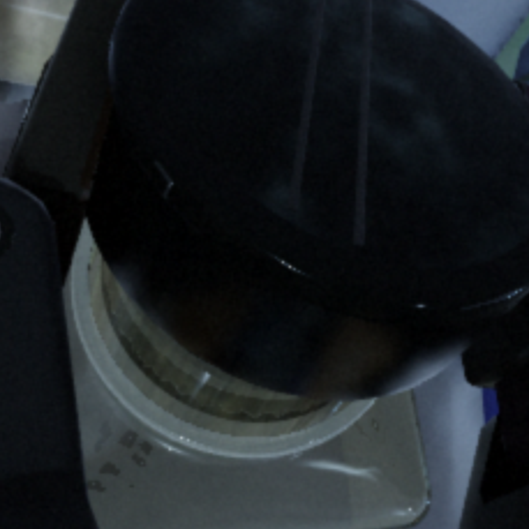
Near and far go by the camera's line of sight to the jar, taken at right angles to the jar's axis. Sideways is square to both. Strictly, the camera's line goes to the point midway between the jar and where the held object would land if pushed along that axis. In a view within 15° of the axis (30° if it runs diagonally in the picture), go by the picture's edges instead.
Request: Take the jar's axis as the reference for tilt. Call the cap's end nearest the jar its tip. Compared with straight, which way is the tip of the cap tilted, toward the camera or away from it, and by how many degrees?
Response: Toward the camera, 8°
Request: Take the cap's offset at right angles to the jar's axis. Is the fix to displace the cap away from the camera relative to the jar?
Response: Yes
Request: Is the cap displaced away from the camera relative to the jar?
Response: No
